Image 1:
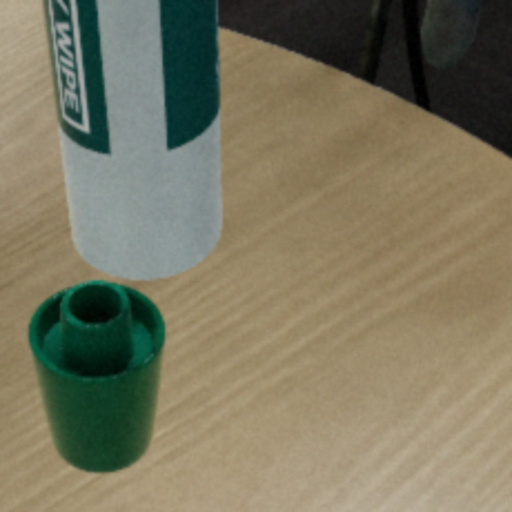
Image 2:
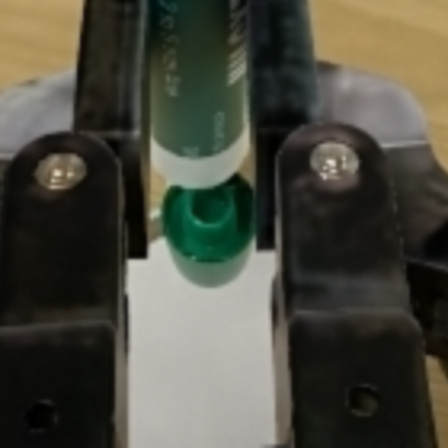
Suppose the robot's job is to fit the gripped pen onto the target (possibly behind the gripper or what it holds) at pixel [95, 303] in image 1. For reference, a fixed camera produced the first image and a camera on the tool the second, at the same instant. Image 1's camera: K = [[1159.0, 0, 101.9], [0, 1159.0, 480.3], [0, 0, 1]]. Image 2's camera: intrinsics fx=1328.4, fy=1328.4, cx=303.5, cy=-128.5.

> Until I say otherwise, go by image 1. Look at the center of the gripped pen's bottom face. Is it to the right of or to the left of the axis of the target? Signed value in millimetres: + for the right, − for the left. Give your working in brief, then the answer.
Leading end at (146, 230), target at (95, 303)
Gap along the axis ≈ 14.4 mm
Pushed straight on, it lands at (147, 313)
Its miss has a component of 51.8 px to the right
Scale that way ≈ 7.55 px/mm
Offset = 51.8 / 7.55 = 6.9 mm
So: 6.9
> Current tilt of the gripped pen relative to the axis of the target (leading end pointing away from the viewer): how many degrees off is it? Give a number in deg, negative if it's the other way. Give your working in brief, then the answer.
If it were straight, the gripped pen would be seen about 48° from end-on
It's seen about 49° from end-on
Its back end leans 49 - 48 = 1° away from the viewer, so its leading end points toward the viewer
So: -1
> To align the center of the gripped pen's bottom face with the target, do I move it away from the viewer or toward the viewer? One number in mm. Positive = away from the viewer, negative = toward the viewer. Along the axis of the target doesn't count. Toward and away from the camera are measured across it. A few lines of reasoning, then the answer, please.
Image 1: leading end at (146, 230), target at (95, 303)
Image 2: leading end at (197, 140), target at (210, 203)
Let g be the gap along the axis, d the offset away from image 1's camera, and s the offset to the right in image 1
s ≈ 6.9 mm
In image 1 it looks 8.4 mm out along the axis: 0.7 g + 0.72 d - 0.02 s = 8.4
In image 2 it looks 11.2 mm out along the axis: 0.32 g - 0.53 d + 0.78 s = 11.2
Solving: g = 14.5 mm, d = -2.2 mm
So: 2.2
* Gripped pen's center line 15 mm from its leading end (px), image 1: (139, 126)
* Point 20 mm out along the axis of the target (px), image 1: (88, 185)
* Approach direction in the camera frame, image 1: [0.04, 0.58, 0.81]
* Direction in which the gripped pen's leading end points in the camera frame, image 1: [0.09, 0.60, 0.79]
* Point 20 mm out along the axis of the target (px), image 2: (209, 165)
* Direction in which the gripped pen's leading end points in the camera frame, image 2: [-0.06, 0.49, 0.87]
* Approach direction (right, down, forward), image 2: [-0.05, 0.54, 0.84]
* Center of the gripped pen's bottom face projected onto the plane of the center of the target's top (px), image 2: (198, 168)
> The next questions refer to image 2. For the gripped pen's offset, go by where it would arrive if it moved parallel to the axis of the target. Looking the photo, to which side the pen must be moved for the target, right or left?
Right
